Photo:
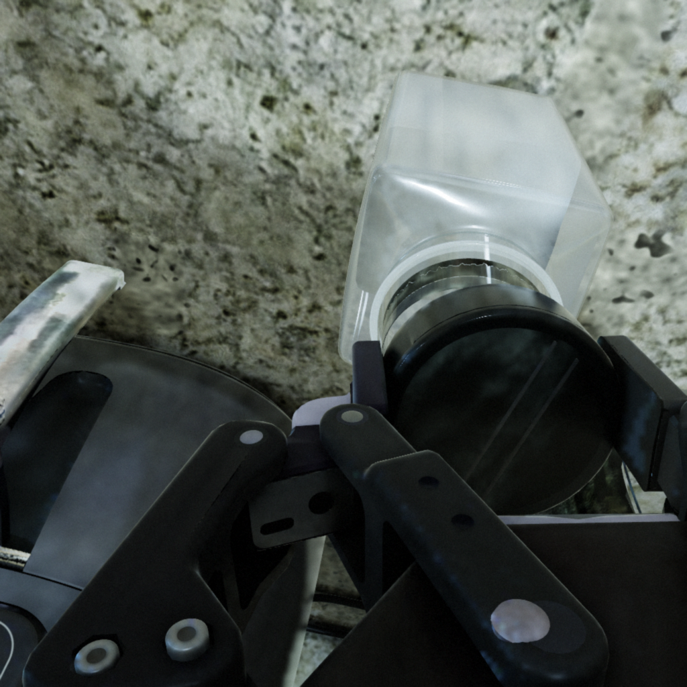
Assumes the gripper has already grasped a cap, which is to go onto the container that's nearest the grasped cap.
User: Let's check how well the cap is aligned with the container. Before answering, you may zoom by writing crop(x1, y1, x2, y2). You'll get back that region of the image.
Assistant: crop(260, 140, 640, 520)
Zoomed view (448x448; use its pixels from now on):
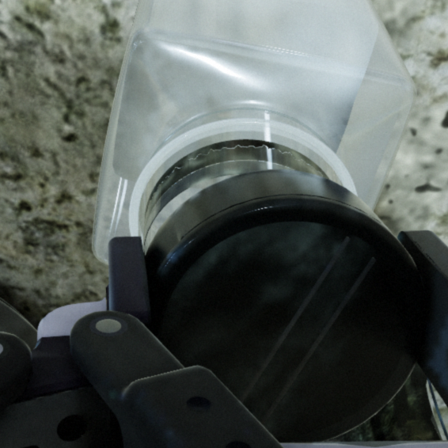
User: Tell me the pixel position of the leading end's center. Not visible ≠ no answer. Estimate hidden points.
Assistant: (265, 290)
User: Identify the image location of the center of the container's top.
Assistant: (243, 260)
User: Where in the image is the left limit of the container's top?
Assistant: (137, 266)
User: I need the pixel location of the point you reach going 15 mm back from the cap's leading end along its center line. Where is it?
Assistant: (279, 324)
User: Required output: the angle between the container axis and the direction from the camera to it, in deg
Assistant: 36 degrees
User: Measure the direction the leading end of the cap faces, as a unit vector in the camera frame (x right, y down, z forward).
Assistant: [0.02, -0.38, 0.92]
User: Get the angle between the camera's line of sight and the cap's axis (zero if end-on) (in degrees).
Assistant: 28 degrees
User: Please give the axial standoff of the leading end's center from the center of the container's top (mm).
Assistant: 13 mm
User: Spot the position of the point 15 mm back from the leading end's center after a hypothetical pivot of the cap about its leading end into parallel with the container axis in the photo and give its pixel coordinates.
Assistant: (269, 337)
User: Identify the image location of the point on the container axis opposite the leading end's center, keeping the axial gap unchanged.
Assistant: (244, 295)
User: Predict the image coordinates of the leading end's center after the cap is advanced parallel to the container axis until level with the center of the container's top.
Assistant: (262, 256)
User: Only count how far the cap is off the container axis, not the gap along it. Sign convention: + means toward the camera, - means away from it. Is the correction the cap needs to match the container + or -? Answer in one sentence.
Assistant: The correction is -.
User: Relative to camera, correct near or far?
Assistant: Far
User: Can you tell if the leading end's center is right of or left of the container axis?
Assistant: right
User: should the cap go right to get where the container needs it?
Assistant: no
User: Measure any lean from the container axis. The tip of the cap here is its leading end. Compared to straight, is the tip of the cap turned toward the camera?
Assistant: No
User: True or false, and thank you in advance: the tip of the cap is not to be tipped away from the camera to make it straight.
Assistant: True
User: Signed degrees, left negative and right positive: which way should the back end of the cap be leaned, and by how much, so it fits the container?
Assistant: -8°
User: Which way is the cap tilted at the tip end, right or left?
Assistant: Left
